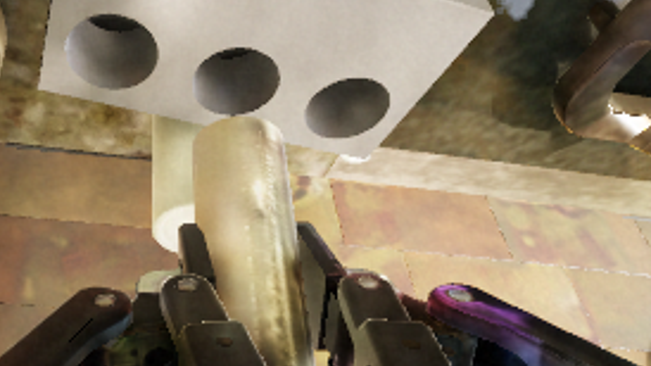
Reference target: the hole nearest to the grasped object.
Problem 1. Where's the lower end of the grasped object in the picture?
[236, 145]
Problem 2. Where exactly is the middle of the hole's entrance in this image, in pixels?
[235, 83]
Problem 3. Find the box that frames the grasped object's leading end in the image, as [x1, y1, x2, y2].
[191, 114, 283, 171]
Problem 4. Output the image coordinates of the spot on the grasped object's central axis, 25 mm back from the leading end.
[243, 210]
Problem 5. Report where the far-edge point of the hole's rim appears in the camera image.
[238, 115]
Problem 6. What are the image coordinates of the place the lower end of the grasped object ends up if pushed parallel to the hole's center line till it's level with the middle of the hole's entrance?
[230, 79]
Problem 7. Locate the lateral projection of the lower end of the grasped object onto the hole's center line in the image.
[242, 149]
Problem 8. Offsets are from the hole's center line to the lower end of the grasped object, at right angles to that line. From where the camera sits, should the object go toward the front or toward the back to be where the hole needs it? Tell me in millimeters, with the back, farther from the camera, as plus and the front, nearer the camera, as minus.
+2.2 mm
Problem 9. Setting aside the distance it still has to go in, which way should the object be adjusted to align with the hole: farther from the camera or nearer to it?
Farther
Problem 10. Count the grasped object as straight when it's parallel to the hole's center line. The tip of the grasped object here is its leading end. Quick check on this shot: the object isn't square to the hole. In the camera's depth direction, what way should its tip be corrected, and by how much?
Away from the camera, 4°
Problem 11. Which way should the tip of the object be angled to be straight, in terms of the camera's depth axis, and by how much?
Away from the camera, 4°
